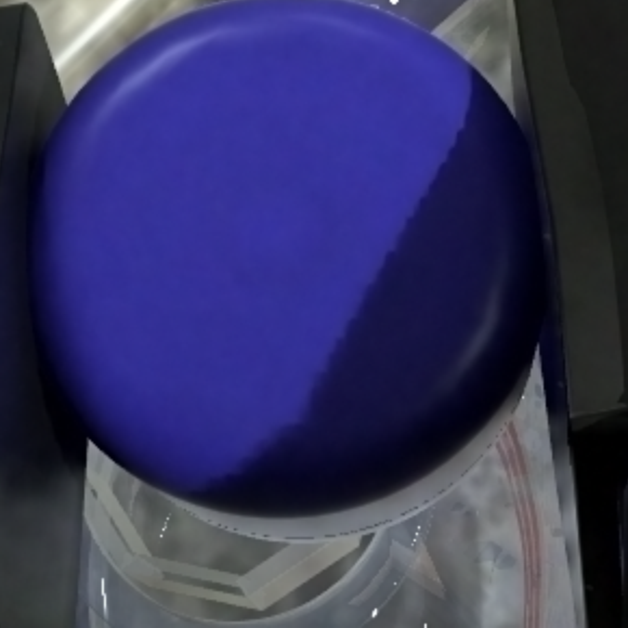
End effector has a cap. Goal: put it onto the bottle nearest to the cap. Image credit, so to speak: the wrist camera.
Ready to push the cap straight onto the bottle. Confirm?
No. Shift the cap 7.2 mm to the left and 4.7 mm toward the bottom of the picture. Then guide it straight on.
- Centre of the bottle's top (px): (218, 430)
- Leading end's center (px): (305, 307)
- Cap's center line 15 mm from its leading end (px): (285, 255)
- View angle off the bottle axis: 10°
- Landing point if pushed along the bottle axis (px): (317, 365)
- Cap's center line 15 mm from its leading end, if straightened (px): (293, 251)
